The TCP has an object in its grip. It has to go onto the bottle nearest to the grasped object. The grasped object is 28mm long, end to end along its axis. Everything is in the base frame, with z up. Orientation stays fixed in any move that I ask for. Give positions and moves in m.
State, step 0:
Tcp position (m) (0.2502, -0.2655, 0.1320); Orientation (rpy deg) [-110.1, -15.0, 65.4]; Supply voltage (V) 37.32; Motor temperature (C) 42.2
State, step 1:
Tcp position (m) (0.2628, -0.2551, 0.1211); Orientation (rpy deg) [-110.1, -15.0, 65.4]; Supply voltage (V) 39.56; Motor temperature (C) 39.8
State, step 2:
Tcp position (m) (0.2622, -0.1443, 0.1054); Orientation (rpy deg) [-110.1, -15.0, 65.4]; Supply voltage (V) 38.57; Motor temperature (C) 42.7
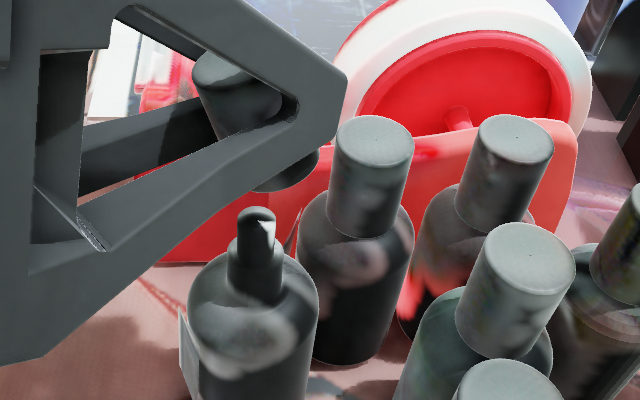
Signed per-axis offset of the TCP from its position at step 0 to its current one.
(0.0120, 0.1212, -0.0266)
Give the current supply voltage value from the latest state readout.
38.57 V
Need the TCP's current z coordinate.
0.1054 m
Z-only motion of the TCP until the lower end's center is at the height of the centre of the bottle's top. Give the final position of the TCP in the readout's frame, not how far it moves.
(0.2622, -0.1443, 0.0958)
